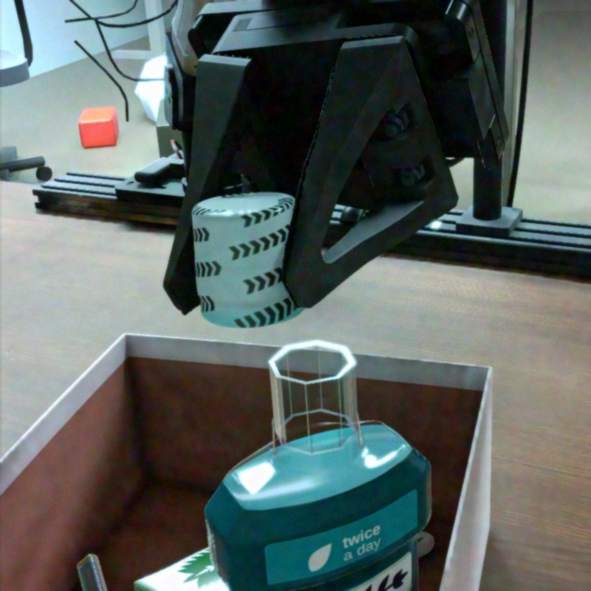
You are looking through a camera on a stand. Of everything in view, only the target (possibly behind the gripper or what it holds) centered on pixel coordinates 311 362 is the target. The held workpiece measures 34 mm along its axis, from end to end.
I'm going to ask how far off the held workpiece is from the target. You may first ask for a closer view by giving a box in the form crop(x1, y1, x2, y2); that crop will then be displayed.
crop(60, 140, 420, 500)
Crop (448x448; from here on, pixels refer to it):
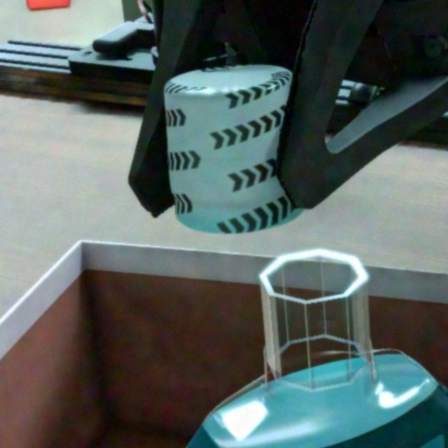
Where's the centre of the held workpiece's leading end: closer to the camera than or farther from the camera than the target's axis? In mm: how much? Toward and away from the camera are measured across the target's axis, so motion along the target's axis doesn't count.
4.8 mm farther
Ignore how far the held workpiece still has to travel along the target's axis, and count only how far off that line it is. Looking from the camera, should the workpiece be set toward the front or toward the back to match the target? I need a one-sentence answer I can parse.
It should be set toward the front.
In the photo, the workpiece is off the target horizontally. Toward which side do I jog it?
The right side
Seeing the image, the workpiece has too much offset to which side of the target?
The left
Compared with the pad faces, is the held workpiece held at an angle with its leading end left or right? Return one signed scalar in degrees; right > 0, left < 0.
0
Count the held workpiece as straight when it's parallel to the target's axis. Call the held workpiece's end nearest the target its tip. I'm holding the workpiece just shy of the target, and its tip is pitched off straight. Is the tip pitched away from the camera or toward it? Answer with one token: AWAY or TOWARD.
TOWARD
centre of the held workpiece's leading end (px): [242, 212]
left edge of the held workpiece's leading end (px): [175, 218]
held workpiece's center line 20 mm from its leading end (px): [234, 133]
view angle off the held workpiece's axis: 72°
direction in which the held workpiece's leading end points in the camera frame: [0.08, 0.95, 0.30]
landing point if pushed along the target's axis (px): [247, 271]
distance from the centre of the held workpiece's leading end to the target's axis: 16.9 mm
